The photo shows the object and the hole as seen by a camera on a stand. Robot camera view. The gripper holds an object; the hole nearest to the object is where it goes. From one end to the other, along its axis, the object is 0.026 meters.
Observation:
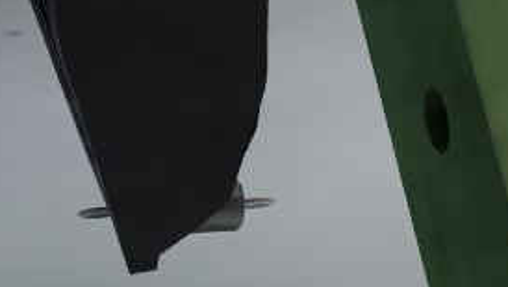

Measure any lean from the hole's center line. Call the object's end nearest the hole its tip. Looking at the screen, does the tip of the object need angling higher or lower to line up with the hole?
Higher
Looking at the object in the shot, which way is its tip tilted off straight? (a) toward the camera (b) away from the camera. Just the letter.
b
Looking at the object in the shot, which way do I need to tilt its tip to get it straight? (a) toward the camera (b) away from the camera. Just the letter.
a
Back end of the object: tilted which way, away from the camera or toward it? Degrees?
Toward the camera, 3°
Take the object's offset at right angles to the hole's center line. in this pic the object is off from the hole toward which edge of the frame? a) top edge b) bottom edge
b
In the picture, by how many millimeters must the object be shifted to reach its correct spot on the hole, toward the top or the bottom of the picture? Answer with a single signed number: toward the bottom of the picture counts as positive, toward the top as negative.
-7.1 mm
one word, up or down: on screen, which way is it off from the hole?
down
